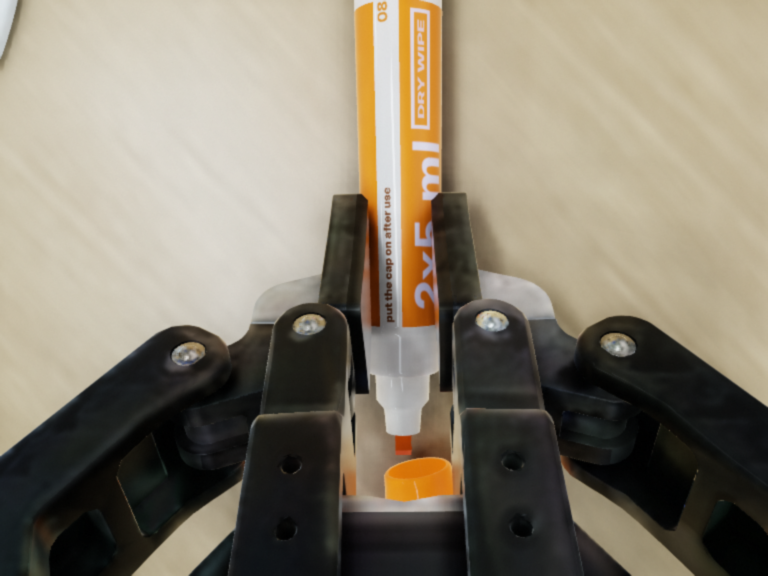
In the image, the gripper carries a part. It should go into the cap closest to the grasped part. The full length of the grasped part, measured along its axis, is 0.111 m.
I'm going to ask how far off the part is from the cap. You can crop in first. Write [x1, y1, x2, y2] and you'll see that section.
[300, 300, 550, 550]
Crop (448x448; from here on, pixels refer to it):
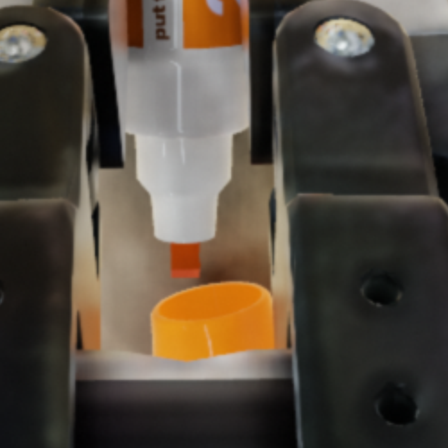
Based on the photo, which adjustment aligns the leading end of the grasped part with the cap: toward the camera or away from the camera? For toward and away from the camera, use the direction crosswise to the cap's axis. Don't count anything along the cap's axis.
Away
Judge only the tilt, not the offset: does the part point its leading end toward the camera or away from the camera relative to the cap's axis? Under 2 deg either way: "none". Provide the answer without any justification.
none
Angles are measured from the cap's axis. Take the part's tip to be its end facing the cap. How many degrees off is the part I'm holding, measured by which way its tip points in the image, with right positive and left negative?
-9°
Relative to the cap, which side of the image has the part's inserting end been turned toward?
Left
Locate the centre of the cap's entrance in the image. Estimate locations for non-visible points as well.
[210, 301]
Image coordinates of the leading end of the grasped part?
[185, 281]
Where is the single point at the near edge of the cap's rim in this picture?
[213, 318]
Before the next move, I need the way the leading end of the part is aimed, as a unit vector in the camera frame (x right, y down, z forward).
[0.01, 1.00, 0.07]
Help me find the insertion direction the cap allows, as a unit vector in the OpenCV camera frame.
[0.17, 0.98, 0.06]
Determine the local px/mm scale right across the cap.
8.1
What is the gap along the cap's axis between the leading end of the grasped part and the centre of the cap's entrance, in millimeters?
4
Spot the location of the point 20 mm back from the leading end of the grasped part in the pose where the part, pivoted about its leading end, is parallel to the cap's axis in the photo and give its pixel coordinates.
[156, 120]
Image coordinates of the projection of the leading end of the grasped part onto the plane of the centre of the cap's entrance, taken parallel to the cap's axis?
[191, 313]
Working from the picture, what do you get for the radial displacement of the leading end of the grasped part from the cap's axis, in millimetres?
4
